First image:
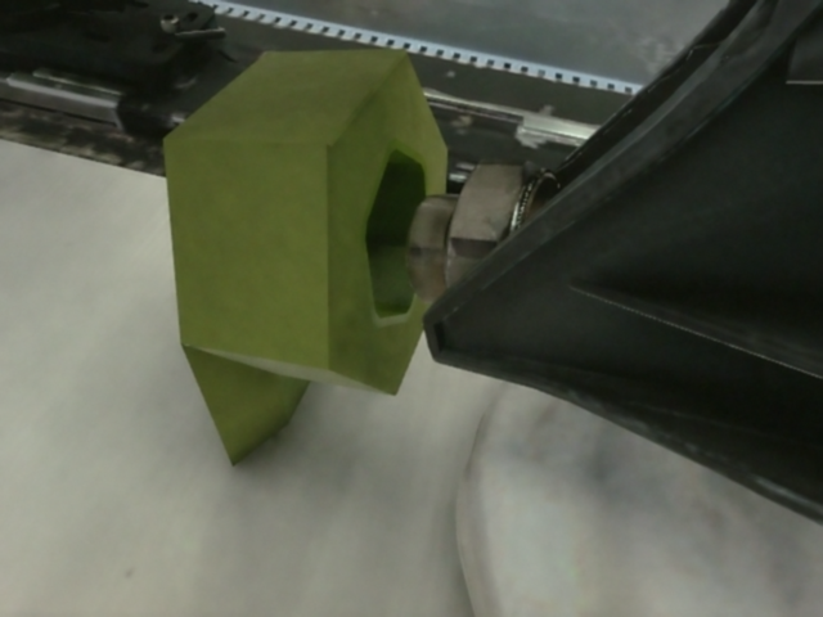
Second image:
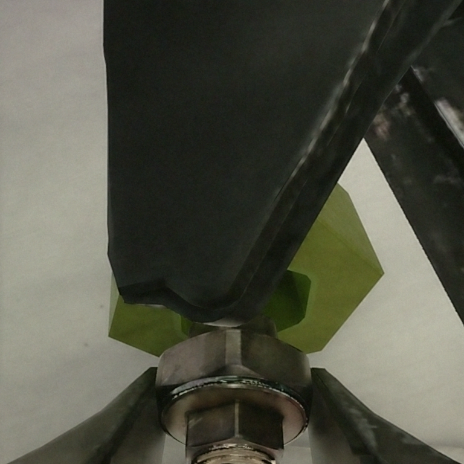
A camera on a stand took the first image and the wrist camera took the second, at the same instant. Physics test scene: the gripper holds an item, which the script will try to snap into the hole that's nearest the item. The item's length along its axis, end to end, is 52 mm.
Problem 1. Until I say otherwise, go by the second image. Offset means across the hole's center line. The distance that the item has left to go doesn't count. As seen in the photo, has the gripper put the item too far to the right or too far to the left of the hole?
It has put it too far to the left.
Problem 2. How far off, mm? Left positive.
4 mm
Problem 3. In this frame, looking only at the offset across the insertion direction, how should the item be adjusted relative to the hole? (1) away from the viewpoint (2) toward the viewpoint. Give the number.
1
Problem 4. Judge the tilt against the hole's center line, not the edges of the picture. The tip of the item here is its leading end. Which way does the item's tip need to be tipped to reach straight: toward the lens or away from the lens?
Toward the lens, by 5°.
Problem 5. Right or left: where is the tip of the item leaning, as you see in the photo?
right
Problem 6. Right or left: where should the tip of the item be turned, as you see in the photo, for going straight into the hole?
left
